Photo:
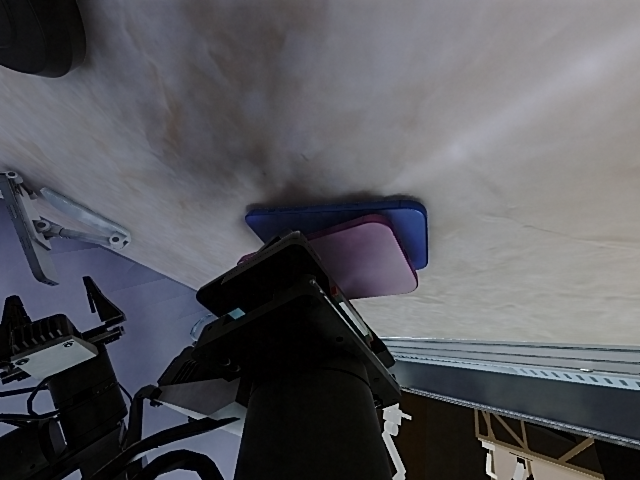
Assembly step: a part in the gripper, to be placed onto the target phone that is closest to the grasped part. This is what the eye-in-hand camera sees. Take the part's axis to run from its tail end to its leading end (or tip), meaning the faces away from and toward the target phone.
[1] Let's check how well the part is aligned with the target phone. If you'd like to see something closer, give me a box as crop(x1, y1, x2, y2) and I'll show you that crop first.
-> crop(250, 110, 560, 420)
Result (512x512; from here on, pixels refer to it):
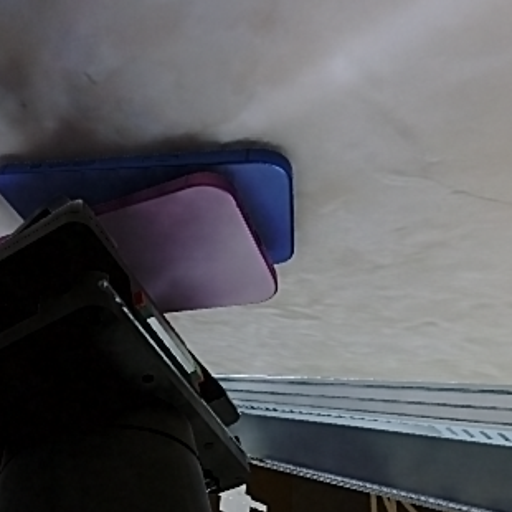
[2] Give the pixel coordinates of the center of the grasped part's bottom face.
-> [111, 262]
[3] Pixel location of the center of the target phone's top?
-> [129, 218]
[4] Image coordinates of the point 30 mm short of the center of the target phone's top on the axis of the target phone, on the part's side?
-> [111, 270]
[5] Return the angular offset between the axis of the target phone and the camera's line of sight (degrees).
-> 57 degrees
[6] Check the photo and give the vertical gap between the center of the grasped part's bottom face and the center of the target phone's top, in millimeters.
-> 18.1 mm
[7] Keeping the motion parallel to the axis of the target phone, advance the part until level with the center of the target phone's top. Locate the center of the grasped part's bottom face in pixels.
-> [122, 233]
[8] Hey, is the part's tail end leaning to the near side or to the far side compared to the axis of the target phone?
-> Near side
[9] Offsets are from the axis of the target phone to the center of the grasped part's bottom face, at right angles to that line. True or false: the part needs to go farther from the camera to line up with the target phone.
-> False
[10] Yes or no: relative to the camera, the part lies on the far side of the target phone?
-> Yes
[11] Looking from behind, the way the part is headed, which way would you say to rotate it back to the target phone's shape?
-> Clockwise.
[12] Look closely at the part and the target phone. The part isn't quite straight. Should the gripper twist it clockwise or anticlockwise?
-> clockwise
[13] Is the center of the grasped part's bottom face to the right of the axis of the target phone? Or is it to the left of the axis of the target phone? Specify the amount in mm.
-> Left, 1.0 mm
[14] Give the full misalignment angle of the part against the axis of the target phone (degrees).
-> 13 degrees
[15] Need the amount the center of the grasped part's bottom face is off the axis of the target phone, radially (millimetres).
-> 16.7 mm
